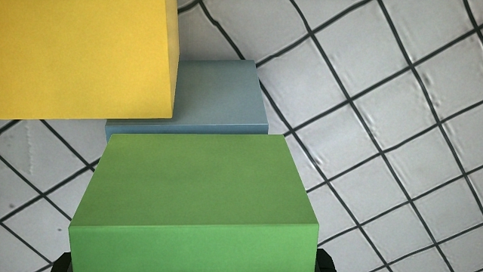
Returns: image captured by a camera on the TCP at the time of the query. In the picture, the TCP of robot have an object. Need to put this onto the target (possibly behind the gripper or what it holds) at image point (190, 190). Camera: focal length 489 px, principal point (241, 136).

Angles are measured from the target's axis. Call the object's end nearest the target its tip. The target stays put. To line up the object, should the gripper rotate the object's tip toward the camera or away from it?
Rotate the tip 10° toward the camera.

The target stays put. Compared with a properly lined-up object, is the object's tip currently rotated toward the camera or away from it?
The tip is rotated 10° away from the camera.

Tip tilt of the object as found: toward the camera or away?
As found, the tip is tilted 10° away from the camera.

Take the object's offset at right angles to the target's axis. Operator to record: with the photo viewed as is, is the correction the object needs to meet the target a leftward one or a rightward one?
Leftward

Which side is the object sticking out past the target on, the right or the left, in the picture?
right
